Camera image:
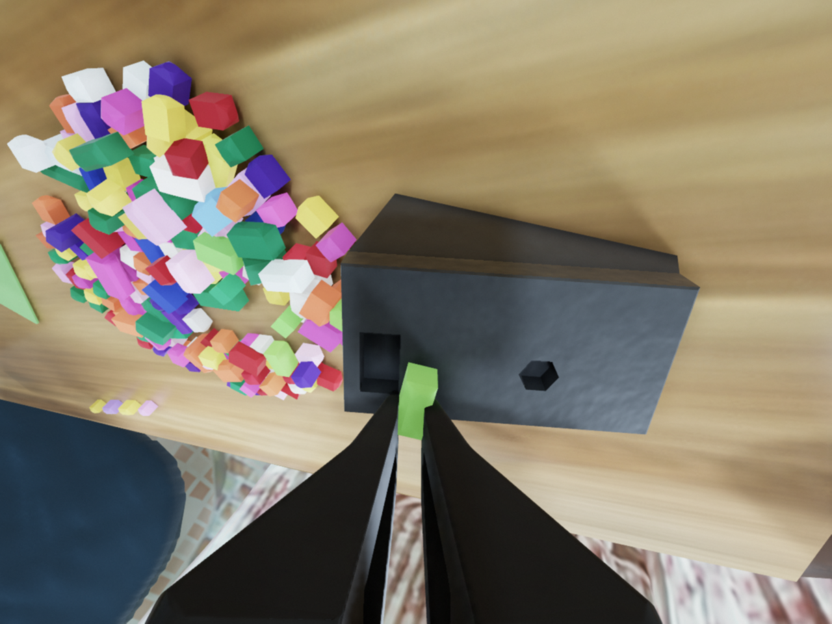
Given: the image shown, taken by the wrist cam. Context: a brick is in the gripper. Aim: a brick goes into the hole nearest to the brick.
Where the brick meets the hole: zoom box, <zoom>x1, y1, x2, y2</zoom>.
<zoom>280, 300, 500, 520</zoom>
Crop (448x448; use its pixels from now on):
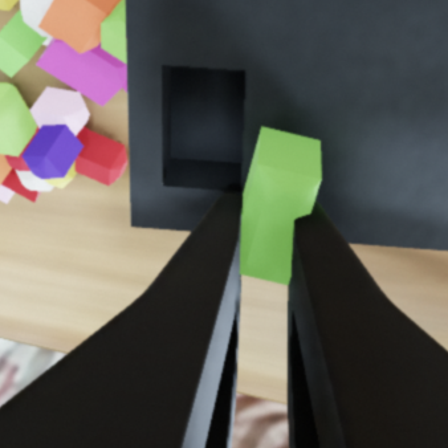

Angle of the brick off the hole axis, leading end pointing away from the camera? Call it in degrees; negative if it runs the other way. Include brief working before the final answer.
Leading end at [276, 185]
10 mm back along its center line: [273, 228]
If it were straight, that would be at [271, 233]
The difference has a component of 4.7 px toward the camera
At about 6.52 px/mm, that's 4.7 / 6.52 = 0.7 mm
Its back end leans asin(0.7 / 10) = 4° that way, so its leading end points away from the camera
Answer: 4

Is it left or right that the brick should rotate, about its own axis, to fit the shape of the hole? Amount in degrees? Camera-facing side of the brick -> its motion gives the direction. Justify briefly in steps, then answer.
Across its leading end, its midline runs from [247, 178] to [304, 191]
Matched to the hole, that would run from [246, 182] to [305, 187]
So it's rolled about 11° right
Answer: Left, 11°

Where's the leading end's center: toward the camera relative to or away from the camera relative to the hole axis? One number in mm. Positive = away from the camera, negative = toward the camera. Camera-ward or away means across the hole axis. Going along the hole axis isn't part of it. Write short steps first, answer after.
Leading end at [276, 185], hole at [202, 130]
Gap along the axis ≈ 2.8 mm
Pushed straight in, it lands at [277, 172]
Its miss has a component of 30.1 px away from the camera
Scale that way ≈ 6.19 px/mm
Offset = 30.1 / 6.19 = 4.9 mm
Answer: 4.9

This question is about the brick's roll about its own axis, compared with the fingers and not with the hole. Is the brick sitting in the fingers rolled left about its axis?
No
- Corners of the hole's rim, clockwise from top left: [161, 64], [245, 70], [240, 191], [162, 185]
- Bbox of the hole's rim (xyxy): [161, 64, 245, 191]
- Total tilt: 4°
